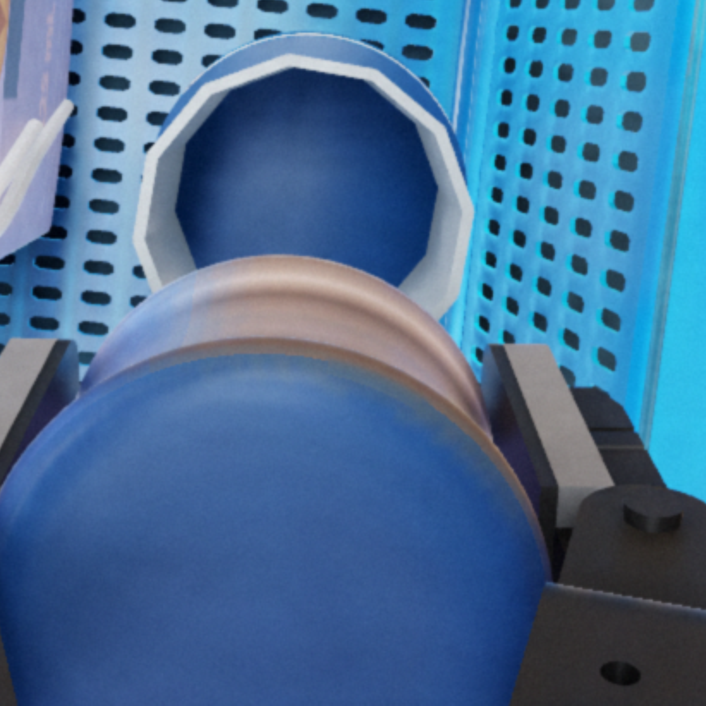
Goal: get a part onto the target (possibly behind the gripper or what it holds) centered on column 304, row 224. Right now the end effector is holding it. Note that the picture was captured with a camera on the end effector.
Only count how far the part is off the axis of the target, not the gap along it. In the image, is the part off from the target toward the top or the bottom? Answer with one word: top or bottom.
bottom
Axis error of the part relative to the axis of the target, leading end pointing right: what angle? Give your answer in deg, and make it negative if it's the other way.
1
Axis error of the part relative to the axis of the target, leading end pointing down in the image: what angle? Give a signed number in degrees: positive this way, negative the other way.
-6
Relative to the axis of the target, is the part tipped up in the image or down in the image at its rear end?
down
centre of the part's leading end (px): [280, 461]
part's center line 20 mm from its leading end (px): [272, 540]
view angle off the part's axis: 22 deg
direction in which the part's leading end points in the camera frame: [-0.01, -0.21, 0.98]
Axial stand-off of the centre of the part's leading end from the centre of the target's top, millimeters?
Hard to tell from nearly end-on: about 0 to 18 mm. A side view would help.
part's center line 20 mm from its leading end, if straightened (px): [274, 519]
